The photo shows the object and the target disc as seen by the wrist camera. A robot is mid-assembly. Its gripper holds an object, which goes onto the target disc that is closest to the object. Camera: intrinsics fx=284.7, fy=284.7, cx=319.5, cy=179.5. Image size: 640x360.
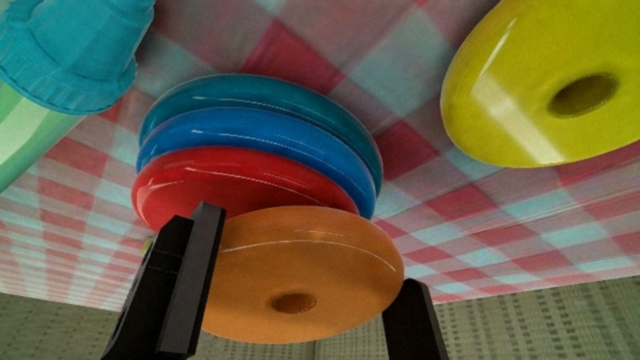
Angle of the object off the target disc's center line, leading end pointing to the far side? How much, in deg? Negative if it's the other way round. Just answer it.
16

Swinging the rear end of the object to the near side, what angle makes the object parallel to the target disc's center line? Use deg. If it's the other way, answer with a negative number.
-16

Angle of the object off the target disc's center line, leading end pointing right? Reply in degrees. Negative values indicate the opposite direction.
-8

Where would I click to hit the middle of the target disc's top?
(249, 236)

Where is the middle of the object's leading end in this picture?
(293, 273)

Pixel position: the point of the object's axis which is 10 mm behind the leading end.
(294, 296)

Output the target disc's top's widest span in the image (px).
226 px

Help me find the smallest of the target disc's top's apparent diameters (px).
88 px

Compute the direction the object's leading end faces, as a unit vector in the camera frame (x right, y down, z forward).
[-0.11, -0.66, 0.74]

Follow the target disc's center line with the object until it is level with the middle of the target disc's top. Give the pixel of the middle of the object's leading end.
(297, 241)
